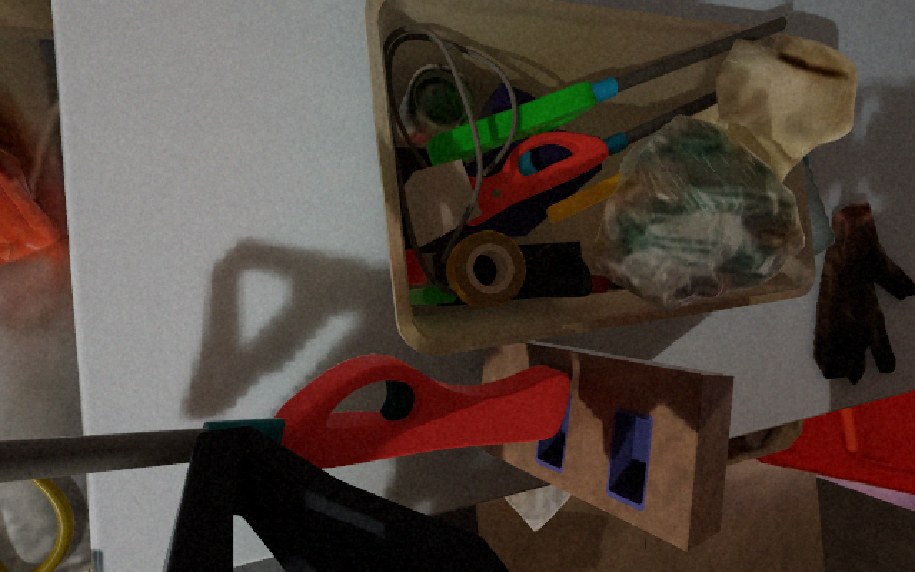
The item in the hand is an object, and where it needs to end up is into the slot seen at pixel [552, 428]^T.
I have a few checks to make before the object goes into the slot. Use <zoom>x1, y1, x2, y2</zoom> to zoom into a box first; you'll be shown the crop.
<zoom>340, 240, 620, 520</zoom>
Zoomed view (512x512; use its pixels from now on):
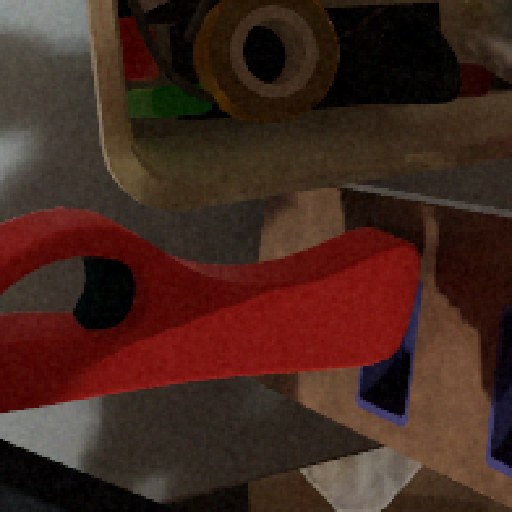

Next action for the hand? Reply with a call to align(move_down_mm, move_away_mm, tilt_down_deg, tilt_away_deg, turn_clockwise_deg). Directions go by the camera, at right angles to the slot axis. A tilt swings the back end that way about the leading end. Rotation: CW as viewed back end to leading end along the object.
align(14.5, 5.4, -1, 0, -7)

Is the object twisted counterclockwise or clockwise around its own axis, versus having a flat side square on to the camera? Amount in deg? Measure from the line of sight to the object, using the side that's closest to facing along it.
24° clockwise
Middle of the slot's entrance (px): (388, 344)
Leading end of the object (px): (396, 292)
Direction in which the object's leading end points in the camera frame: [0.76, 0.14, 0.64]
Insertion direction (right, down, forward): [0.76, 0.15, 0.63]
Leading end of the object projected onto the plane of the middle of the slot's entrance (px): (396, 292)
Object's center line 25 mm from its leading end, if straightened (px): (340, 294)
